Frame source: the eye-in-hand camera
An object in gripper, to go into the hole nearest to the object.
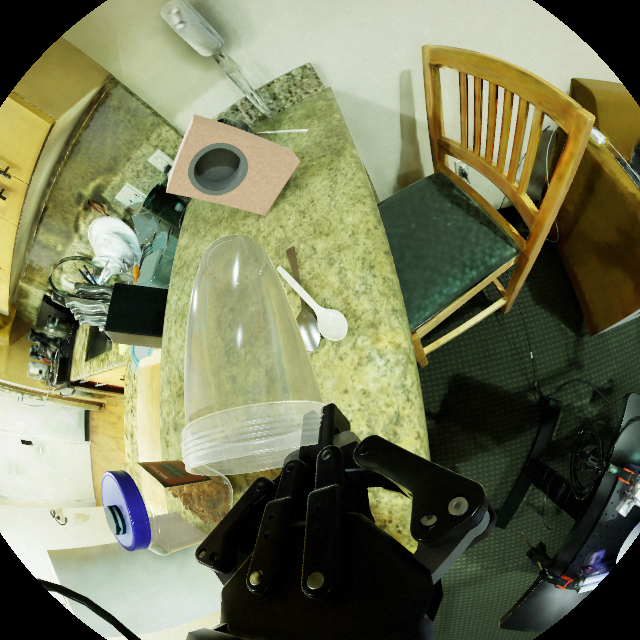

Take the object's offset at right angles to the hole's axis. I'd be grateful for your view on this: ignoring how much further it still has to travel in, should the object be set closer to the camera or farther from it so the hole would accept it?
farther
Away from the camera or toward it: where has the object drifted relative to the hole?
Toward it
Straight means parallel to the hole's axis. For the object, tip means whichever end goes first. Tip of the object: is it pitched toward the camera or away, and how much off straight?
Away, 6°
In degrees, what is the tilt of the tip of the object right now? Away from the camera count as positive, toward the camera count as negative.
+6°
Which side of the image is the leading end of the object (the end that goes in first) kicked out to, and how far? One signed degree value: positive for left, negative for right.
-5°
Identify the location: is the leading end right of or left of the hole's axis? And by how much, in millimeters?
Right, 1 mm
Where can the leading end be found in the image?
(234, 260)
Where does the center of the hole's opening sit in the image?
(218, 170)
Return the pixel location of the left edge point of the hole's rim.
(194, 175)
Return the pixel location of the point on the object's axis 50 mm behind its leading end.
(237, 296)
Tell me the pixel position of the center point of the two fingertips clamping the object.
(327, 418)
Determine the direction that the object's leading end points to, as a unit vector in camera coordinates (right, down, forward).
[-0.27, -0.79, 0.55]
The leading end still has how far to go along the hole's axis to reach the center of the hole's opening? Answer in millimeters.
Hard to tell at this size: about 182 to 228 mm. A closer look would settle it.
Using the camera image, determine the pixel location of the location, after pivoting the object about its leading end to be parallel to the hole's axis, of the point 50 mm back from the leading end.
(242, 299)
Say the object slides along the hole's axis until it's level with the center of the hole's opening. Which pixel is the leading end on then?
(218, 168)
